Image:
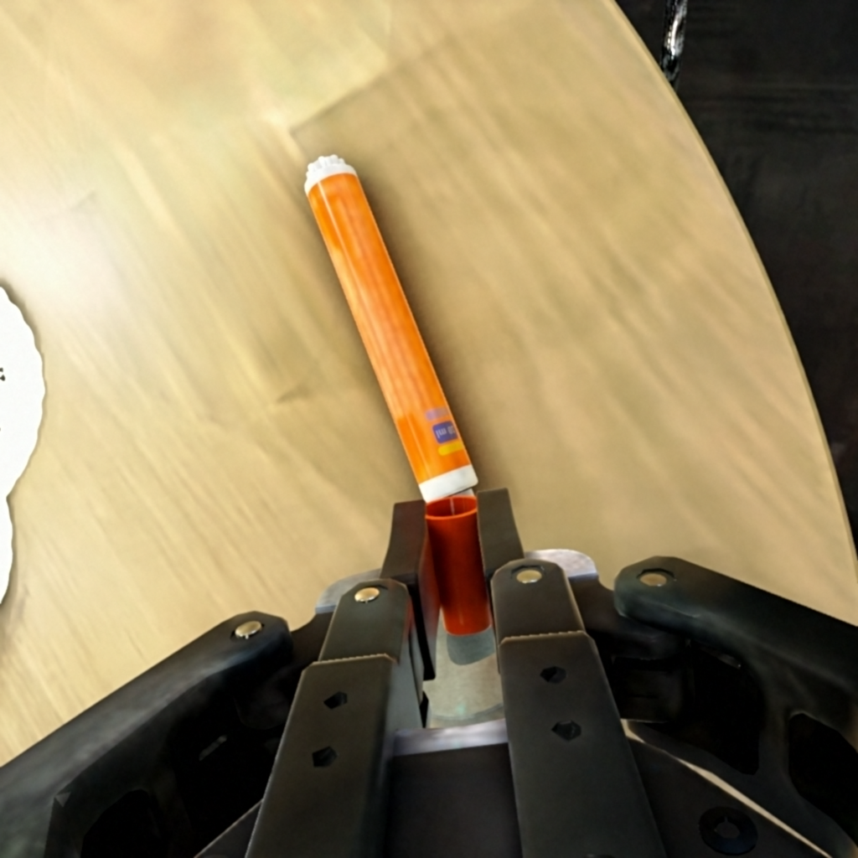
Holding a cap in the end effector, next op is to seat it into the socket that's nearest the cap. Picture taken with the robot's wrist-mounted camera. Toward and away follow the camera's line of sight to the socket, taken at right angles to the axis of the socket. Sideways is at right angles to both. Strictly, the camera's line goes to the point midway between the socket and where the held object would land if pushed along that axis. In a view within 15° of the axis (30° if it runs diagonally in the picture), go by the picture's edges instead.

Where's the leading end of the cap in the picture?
x=468, y=624

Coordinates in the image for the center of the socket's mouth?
x=476, y=634

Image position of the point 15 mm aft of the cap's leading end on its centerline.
x=458, y=560

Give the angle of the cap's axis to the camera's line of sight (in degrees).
63 degrees

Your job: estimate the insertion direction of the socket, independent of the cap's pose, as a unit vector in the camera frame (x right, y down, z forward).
[0.48, 0.76, 0.44]

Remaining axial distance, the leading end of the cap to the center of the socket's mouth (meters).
0.0053 m

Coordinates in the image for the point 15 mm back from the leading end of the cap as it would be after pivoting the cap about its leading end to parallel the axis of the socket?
x=435, y=579

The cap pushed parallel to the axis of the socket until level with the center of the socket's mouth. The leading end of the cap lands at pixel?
x=478, y=639

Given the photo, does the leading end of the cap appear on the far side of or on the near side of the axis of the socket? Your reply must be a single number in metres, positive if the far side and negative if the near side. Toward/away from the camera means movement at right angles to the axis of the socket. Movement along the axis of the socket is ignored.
-0.0017

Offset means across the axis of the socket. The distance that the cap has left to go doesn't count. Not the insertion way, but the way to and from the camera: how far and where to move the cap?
1.7 mm farther from the camera

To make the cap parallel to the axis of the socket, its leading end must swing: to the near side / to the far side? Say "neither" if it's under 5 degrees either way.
far side

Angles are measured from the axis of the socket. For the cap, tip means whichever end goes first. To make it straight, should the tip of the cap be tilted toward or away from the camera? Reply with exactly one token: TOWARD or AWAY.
AWAY

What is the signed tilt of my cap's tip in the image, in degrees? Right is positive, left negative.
-25°
